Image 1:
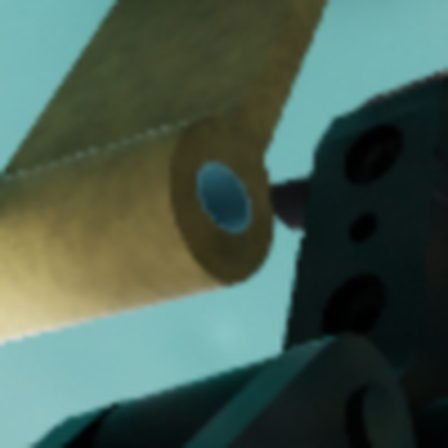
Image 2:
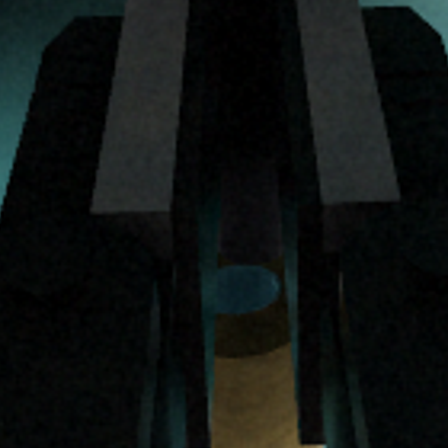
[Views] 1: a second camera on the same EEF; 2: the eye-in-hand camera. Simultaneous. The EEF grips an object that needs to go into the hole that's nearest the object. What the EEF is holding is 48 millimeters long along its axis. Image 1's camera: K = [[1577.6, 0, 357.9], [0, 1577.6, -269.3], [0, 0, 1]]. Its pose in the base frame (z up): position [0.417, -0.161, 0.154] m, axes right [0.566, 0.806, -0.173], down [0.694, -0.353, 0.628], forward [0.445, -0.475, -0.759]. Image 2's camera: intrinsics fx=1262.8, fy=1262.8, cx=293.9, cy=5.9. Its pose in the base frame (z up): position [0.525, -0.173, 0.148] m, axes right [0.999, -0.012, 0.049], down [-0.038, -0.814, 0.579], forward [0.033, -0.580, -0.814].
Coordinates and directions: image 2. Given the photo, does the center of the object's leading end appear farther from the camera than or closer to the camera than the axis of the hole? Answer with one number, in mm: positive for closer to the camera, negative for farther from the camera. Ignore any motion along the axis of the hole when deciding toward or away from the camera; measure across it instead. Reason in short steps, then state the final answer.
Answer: Image 2: leading end at (251, 247), hole at (237, 289)
Image 1: leading end at (288, 207), hole at (224, 197)
Let g be the gap along the axis, d the offset away from image 2's camera, and s the offset to the right in image 2
s ≈ 1.6 mm
In image 2 it looks 4.0 mm out along the axis: 0.67 g + 0.74 d - 0.01 s = 4.0
In image 1 it looks 2.7 mm across the axis (down is positive): -0.75 d + 0.66 s = 2.7
Solving: g = 8.4 mm, d = -2.2 mm
=> 2.2
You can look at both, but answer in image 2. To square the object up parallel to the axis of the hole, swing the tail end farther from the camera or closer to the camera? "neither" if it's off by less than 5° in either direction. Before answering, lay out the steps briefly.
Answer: Leading end at (251, 247)
30 mm back along its center line: (243, 17)
If it were straight, that would be at (240, 6)
The difference has a component of 11.4 px closer to the camera
At about 6.72 px/mm, that's 11.4 / 6.72 = 1.7 mm
Its tail end leans asin(1.7 / 30) = 3° that way, so its leading end points farther from the camera
=> neither
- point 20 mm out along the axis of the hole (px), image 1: (370, 157)
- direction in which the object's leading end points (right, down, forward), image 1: [-0.80, 0.31, 0.51]
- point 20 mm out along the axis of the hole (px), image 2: (229, 147)
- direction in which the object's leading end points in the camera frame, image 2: [0.00, 0.78, 0.62]
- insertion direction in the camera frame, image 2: [0.01, 0.81, 0.58]
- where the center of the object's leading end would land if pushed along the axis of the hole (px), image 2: (253, 303)
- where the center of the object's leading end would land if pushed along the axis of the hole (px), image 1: (229, 222)
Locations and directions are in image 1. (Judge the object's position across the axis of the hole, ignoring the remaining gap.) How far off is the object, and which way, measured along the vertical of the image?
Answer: 2.7 mm toward the bottom
